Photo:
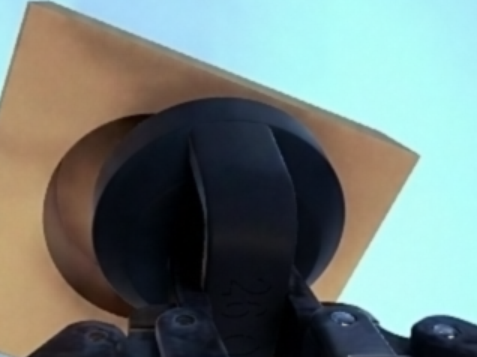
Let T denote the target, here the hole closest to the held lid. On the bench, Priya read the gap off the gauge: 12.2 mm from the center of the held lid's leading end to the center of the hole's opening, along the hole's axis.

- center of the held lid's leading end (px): [210, 208]
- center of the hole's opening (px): [152, 224]
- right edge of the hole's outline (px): [263, 212]
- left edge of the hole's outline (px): [44, 235]
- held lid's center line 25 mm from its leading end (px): [222, 256]
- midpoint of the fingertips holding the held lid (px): [223, 283]
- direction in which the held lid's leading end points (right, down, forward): [-0.02, -0.60, 0.80]
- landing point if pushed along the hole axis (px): [207, 196]
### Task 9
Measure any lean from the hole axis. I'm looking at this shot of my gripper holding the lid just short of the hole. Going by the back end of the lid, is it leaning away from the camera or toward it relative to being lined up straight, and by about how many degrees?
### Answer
Away from the camera, 16°
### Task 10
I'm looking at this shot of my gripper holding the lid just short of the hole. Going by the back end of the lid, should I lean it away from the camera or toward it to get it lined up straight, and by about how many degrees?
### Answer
Toward the camera, 16°
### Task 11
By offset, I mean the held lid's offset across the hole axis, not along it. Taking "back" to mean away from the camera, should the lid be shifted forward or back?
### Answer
back
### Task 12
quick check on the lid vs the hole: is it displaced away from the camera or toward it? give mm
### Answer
toward the camera, 8 mm
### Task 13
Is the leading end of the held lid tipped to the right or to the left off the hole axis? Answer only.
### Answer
left
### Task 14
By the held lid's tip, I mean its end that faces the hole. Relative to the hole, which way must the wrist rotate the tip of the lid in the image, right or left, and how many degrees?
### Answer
Right, 2 degrees
